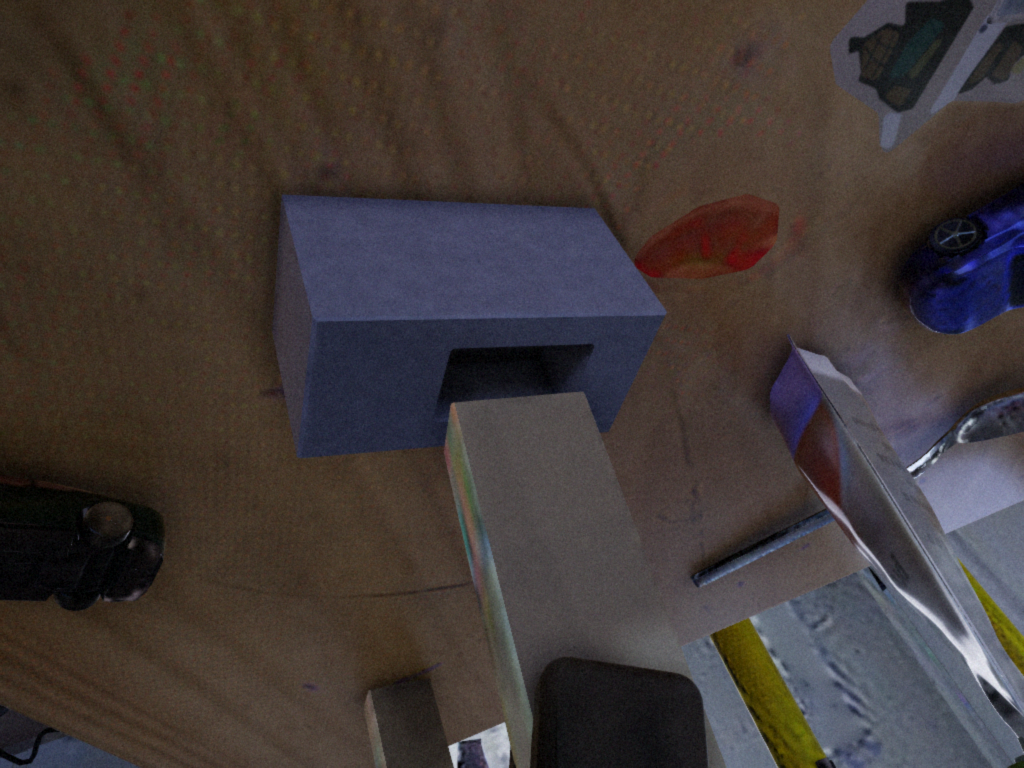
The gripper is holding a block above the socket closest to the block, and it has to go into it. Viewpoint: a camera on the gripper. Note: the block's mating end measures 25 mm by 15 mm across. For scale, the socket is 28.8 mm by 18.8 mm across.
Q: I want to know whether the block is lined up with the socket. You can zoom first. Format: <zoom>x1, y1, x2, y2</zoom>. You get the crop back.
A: <zoom>240, 218, 790, 768</zoom>
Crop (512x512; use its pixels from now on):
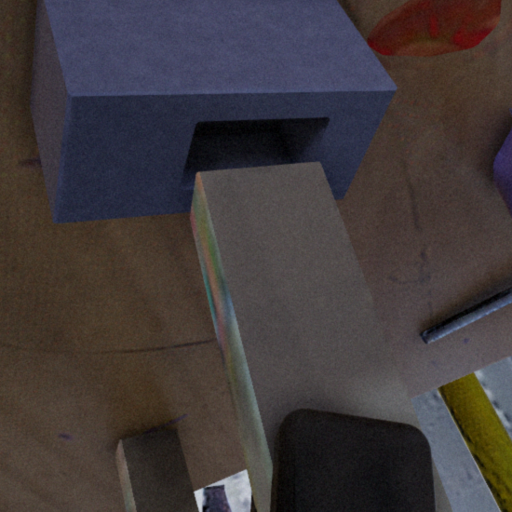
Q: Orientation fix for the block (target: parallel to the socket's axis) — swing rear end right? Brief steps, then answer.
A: Leading end at (253, 189)
30 mm back along its center line: (293, 325)
If it were straight, that would be at (309, 315)
The difference has a component of 19.1 px left
At about 5.79 px/mm, that's 19.1 / 5.79 = 3.3 mm
Its rear end leans asin(3.3 / 30) = 6° that way, so its leading end points right
Answer: Yes
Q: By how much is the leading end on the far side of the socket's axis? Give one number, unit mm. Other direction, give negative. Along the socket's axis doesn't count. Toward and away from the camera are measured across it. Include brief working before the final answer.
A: Leading end at (253, 189), socket at (254, 154)
Gap along the axis ≈ 6.7 mm
Pushed straight in, it lands at (243, 165)
Its miss has a component of 5.6 px to the far side
Scale that way ≈ 3.15 px/mm
Offset = 5.6 / 3.15 = 1.8 mm
Answer: 1.8
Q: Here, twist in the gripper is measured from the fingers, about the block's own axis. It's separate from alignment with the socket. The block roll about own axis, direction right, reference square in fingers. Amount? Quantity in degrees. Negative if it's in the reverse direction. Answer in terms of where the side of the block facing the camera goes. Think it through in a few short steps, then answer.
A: Across its leading end, its midline runs from (192, 194) to (312, 183)
Square in the fingers, that would run from (192, 194) to (312, 184)
So it's rolled about 1° left
Answer: -1
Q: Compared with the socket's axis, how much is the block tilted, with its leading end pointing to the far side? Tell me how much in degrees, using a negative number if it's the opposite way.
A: -2
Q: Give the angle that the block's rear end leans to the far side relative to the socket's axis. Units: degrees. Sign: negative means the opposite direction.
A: 2
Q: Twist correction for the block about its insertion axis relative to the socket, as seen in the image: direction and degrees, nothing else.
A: clockwise 7°
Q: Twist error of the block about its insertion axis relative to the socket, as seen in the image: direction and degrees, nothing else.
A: counterclockwise 7°
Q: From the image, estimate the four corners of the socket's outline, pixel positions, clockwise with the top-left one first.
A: (196, 121), (331, 117), (303, 181), (178, 190)
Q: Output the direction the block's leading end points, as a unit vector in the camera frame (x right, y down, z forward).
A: [-0.23, -0.76, 0.61]
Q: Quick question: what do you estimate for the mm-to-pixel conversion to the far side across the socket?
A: 3.2
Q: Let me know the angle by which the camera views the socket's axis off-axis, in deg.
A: 50
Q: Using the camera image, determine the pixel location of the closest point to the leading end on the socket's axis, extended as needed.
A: (265, 177)
